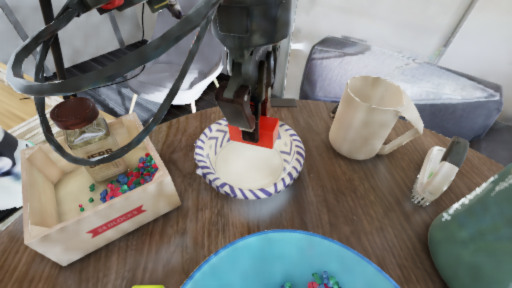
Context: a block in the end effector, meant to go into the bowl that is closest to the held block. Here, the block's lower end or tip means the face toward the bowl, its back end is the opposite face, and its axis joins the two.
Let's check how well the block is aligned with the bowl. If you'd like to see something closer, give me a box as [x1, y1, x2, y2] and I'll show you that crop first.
[150, 90, 320, 260]
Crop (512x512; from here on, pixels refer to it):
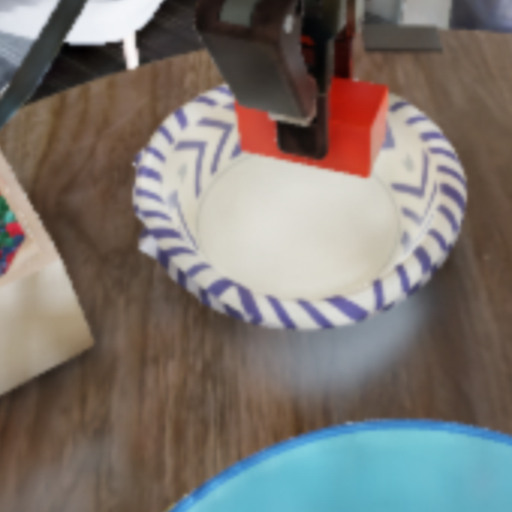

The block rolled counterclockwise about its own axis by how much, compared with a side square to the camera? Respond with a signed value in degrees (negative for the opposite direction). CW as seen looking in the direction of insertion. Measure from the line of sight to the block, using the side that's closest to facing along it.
-19

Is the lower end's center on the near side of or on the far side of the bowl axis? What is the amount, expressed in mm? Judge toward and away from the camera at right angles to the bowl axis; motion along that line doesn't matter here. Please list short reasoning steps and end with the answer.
Lower end at (313, 143), bowl at (303, 174)
Gap along the axis ≈ 10.3 mm
Pushed straight in, it lands at (313, 159)
Its miss has a component of 15.3 px to the far side
Scale that way ≈ 1.59 px/mm
Offset = 15.3 / 1.59 = 9.6 mm
=> Far side, 9.6 mm
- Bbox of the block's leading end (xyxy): [240, 111, 386, 180]
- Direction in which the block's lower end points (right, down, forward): [0.02, 0.72, 0.70]
